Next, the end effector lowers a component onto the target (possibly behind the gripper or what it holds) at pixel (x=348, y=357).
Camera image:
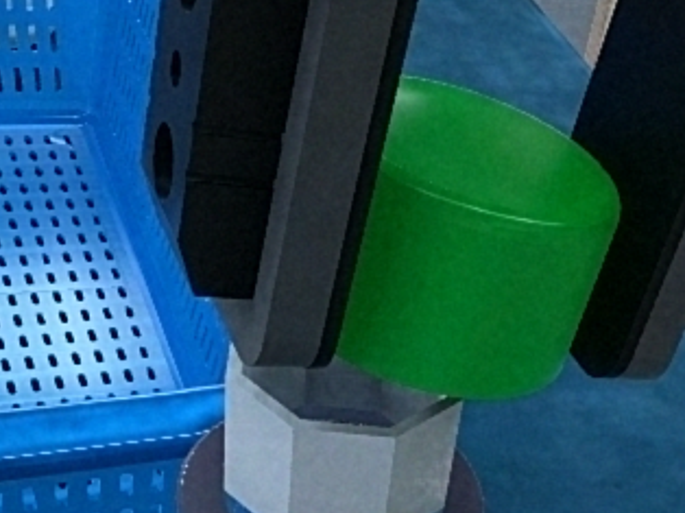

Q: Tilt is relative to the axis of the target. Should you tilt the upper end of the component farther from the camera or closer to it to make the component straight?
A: closer

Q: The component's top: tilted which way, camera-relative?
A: Away from the camera.

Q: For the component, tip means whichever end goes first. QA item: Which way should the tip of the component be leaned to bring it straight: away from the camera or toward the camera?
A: The tip should be leaned 8° away from the camera.

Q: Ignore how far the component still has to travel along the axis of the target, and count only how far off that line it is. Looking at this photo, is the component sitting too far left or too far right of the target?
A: It's sitting too far right.

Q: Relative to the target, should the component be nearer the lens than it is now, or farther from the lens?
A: Nearer

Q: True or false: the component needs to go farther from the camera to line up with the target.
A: False

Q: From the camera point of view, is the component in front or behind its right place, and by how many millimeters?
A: Behind, 2.3 mm

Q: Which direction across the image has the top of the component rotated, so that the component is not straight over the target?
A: Right

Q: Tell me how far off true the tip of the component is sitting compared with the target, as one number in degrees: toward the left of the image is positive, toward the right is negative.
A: 8°

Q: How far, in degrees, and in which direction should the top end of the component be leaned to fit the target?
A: 8° to the left
